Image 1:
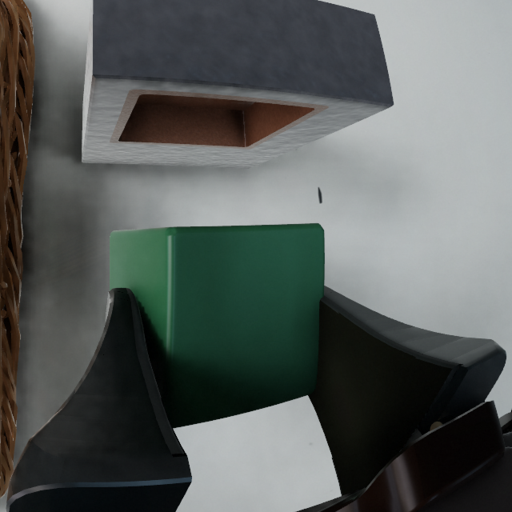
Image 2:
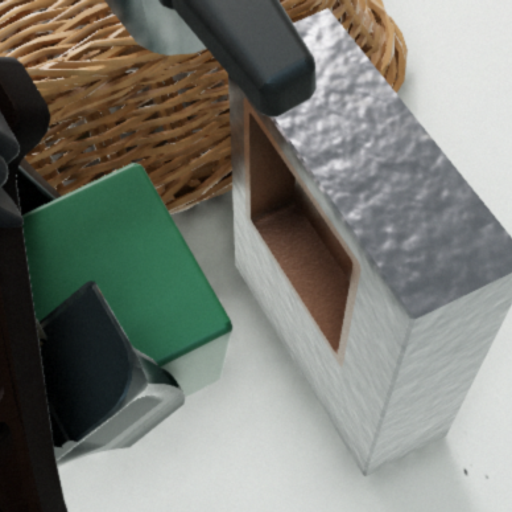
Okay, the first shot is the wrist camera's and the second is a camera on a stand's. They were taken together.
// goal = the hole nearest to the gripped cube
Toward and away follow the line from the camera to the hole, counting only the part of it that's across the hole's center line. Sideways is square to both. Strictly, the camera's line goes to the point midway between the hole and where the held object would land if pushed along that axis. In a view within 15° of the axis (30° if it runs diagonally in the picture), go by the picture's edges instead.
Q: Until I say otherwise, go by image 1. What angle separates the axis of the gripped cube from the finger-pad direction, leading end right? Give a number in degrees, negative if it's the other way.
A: 0
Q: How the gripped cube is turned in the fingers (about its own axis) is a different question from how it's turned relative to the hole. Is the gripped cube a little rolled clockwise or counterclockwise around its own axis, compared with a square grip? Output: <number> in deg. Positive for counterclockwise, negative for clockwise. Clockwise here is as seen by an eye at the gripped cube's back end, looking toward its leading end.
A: -9
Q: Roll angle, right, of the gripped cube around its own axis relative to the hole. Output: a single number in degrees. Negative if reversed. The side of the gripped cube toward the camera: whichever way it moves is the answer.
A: 11
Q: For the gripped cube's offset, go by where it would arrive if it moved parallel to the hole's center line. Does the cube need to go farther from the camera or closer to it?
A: Farther from the camera, by 5.2 mm.
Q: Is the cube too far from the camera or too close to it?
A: Too close to the camera, by 5.2 mm.
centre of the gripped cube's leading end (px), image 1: (209, 228)
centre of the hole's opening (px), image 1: (206, 126)
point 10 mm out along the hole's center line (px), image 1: (207, 156)
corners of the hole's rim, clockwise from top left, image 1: (140, 93), (316, 108), (246, 147), (117, 141)
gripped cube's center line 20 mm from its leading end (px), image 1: (209, 294)
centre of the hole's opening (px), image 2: (295, 238)
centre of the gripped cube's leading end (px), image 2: (183, 275)
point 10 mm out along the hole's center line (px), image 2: (262, 253)
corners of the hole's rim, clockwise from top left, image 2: (249, 110), (353, 262), (337, 355), (250, 219)
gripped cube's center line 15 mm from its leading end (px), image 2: (133, 300)
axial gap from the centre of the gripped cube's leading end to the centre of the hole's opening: 32.7 mm
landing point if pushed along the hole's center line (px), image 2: (293, 224)
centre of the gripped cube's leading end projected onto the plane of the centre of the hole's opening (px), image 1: (207, 121)
